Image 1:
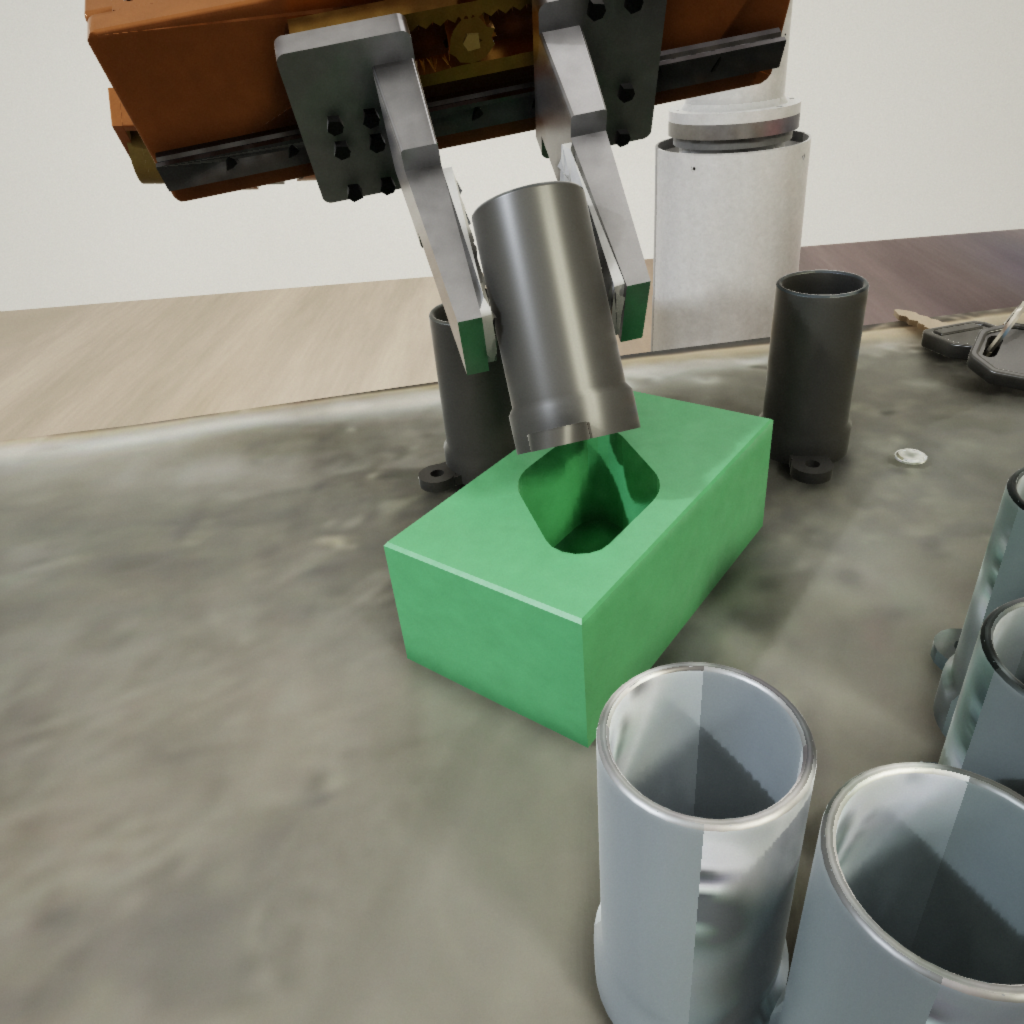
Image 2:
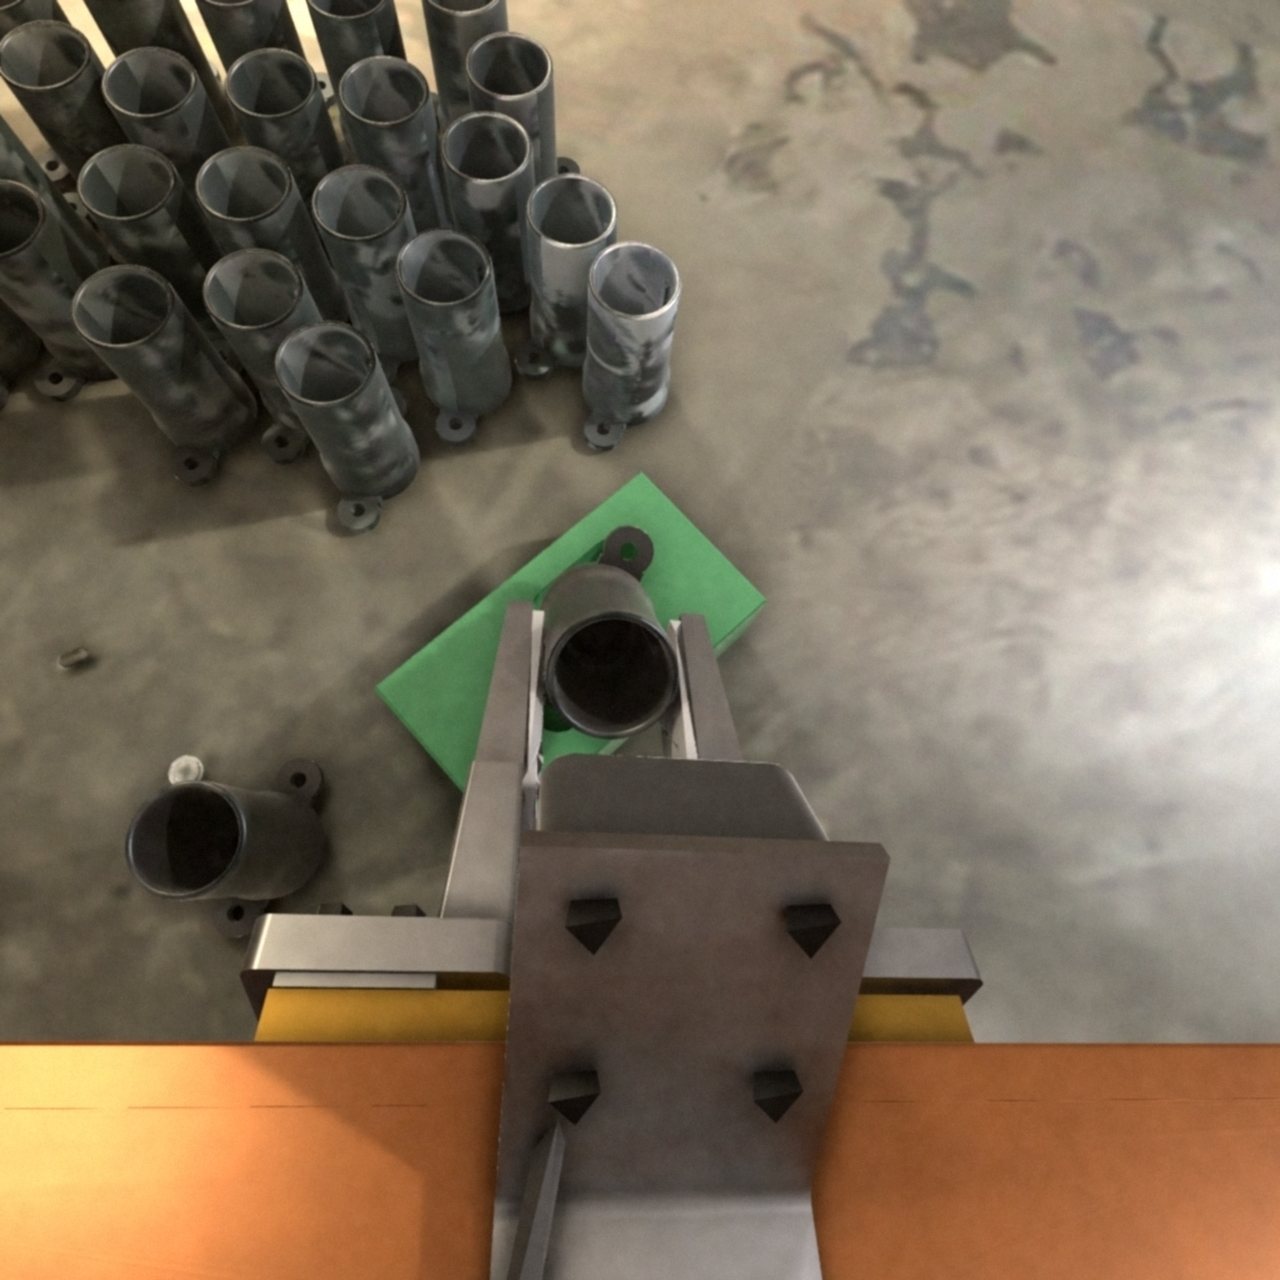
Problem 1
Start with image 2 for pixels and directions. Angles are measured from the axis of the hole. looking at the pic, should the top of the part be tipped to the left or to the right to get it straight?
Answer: left
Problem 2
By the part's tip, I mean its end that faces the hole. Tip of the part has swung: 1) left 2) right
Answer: 1
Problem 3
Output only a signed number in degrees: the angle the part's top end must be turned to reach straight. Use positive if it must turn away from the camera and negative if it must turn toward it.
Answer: 29
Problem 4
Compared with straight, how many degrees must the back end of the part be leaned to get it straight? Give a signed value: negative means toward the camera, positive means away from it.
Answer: +29°
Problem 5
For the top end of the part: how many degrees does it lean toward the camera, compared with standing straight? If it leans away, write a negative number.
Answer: +29°
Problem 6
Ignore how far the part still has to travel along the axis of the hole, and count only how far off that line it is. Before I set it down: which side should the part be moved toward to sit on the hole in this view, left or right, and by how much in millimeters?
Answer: Left, 1.6 millimeters
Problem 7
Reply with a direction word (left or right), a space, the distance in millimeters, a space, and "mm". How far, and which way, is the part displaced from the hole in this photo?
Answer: right 1.6 mm
